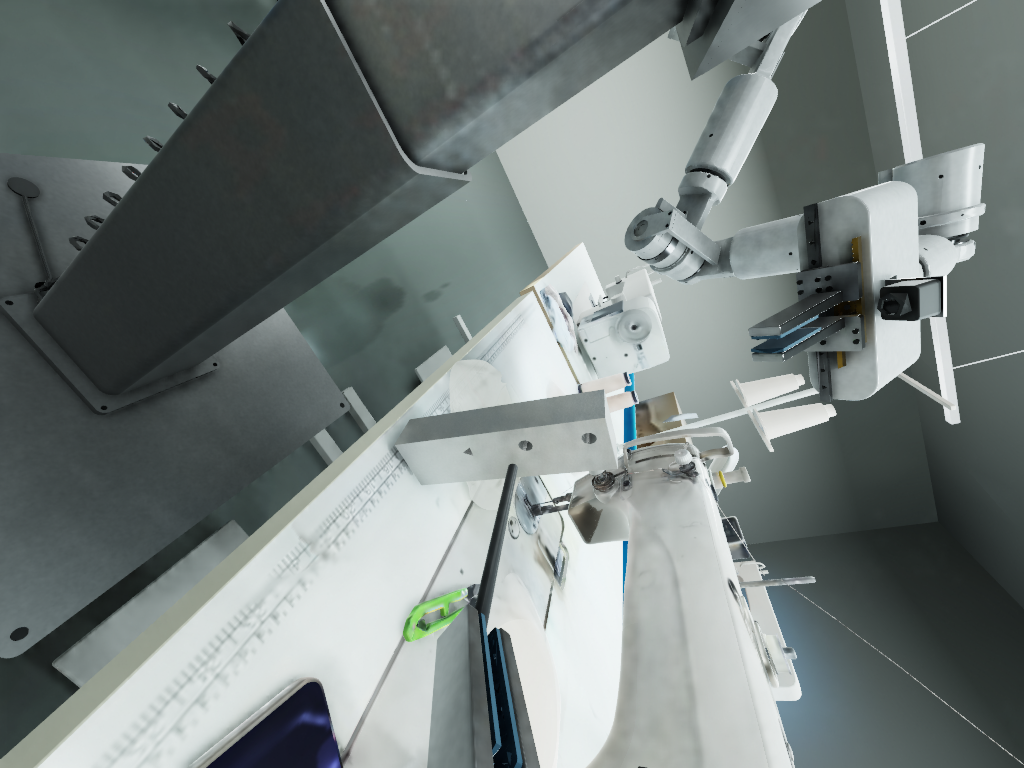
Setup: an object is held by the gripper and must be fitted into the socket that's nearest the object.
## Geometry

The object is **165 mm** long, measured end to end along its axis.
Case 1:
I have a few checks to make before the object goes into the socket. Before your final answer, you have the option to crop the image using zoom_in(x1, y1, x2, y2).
zoom_in(460, 430, 560, 530)
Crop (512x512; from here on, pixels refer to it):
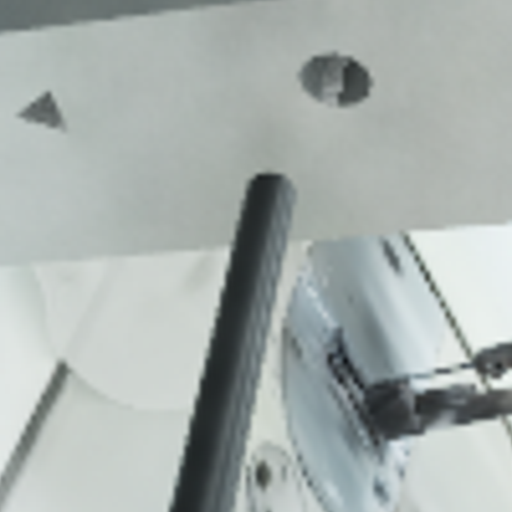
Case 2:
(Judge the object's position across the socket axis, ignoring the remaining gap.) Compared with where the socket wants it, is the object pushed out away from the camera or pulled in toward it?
Pushed out
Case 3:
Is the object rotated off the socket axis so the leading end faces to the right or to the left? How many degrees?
left, 1 degree
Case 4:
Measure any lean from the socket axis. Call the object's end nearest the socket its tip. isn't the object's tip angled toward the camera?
no
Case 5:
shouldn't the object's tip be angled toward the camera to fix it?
yes
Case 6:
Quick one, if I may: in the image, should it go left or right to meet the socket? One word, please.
right
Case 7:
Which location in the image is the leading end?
[270, 192]
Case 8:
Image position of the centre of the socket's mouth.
[335, 80]
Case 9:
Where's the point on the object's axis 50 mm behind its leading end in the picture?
[215, 448]
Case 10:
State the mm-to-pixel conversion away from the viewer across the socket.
4.8
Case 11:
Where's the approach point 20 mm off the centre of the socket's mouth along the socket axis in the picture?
[313, 182]
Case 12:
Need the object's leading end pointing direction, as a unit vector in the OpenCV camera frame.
[0.13, -0.38, 0.92]
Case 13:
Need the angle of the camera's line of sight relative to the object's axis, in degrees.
36 degrees
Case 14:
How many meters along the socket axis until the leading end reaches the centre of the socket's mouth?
0.0223 m
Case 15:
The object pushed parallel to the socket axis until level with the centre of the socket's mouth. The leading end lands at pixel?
[297, 79]
